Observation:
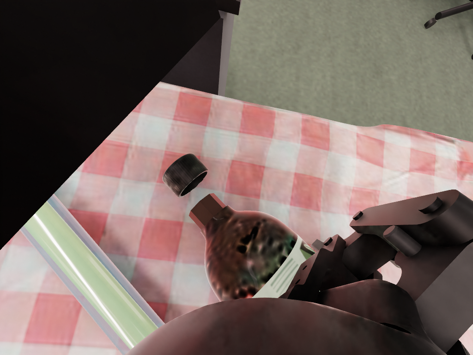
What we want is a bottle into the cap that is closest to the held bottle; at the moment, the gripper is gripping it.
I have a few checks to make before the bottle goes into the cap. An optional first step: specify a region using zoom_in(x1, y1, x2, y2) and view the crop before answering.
zoom_in(160, 140, 300, 280)
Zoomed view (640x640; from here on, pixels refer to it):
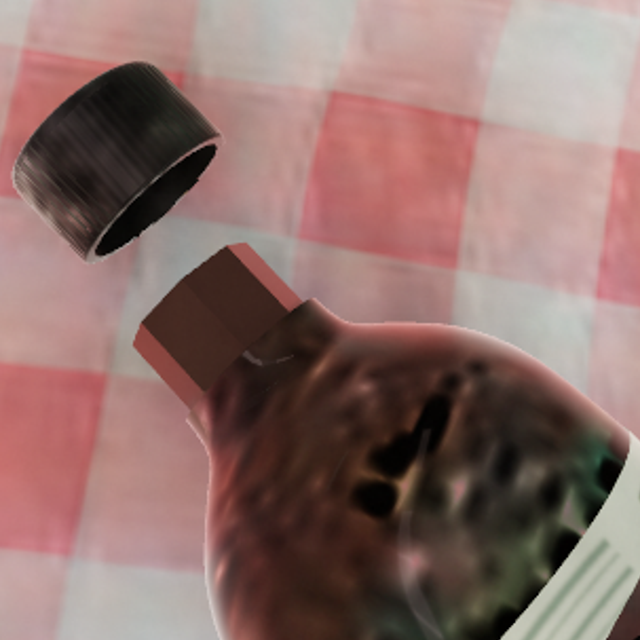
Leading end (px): (189, 292)
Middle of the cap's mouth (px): (157, 200)
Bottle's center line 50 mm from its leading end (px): (418, 536)
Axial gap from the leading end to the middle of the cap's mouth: 13.4 mm
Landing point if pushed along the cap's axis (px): (131, 231)
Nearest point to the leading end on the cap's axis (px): (217, 262)

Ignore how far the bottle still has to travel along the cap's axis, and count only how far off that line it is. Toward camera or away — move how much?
4.0 mm toward the camera.

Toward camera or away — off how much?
4.0 mm away from the camera.

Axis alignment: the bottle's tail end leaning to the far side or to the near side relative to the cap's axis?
Near side

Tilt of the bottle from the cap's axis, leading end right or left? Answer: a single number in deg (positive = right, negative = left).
0
